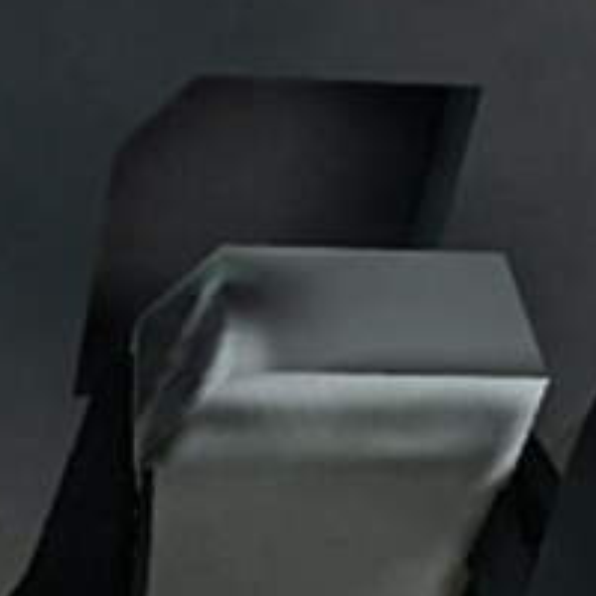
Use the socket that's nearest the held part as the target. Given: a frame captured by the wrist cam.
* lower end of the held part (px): (288, 406)
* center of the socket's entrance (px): (267, 249)
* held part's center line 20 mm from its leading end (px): (306, 542)
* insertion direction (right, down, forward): [-0.04, -0.49, 0.87]
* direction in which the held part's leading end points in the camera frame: [-0.06, -0.53, 0.84]
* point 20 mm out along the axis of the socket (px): (278, 347)
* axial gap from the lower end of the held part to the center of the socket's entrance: 19.5 mm
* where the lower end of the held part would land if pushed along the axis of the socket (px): (278, 306)

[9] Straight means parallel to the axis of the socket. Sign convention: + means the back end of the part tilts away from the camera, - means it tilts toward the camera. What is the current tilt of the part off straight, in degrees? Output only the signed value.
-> +2.9

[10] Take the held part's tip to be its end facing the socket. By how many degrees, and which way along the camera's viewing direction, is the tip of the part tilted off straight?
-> 2.9° toward the camera

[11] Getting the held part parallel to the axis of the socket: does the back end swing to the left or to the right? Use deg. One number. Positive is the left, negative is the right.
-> 0.6

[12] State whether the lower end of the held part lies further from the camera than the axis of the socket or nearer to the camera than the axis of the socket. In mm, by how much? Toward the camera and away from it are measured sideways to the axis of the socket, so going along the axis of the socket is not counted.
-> further, 7.0 mm

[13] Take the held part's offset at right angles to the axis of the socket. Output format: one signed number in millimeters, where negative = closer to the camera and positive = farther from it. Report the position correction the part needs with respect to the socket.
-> -7.0
